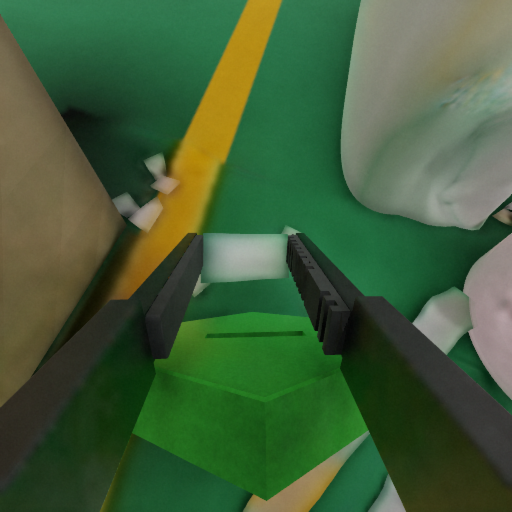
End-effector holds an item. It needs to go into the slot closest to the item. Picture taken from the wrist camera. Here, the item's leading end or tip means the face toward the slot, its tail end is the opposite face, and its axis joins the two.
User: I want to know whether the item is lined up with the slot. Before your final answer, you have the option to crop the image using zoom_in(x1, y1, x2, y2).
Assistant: zoom_in(160, 180, 350, 370)
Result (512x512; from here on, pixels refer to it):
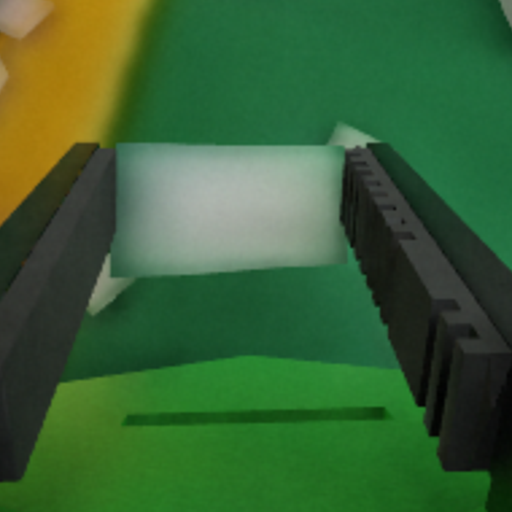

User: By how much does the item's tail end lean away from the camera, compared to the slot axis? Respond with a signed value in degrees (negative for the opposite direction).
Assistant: +1

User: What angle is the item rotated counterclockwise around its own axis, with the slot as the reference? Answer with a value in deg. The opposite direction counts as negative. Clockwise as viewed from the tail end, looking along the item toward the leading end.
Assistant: +9

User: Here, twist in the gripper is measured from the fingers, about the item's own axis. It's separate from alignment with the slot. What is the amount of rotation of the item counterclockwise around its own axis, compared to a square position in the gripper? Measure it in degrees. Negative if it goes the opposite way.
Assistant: +9

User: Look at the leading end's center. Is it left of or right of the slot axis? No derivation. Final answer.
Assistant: Left

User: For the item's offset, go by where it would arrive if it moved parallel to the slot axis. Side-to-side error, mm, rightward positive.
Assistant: -3.8 mm

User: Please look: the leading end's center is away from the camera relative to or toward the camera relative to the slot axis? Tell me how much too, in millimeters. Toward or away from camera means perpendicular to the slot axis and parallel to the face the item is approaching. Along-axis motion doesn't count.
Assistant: 1.9 mm away

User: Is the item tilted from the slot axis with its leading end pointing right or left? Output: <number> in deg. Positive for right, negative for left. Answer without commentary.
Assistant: 0
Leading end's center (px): (231, 274)
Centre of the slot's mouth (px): (257, 416)
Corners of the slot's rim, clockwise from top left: (126, 413), (384, 406), (394, 419), (119, 427)
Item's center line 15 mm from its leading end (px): (230, 180)
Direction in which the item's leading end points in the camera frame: [0.02, 1.00, -0.06]
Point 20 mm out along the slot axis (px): (255, 286)
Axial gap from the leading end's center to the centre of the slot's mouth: 21.9 mm
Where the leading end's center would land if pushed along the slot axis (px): (233, 413)
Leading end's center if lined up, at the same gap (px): (255, 274)
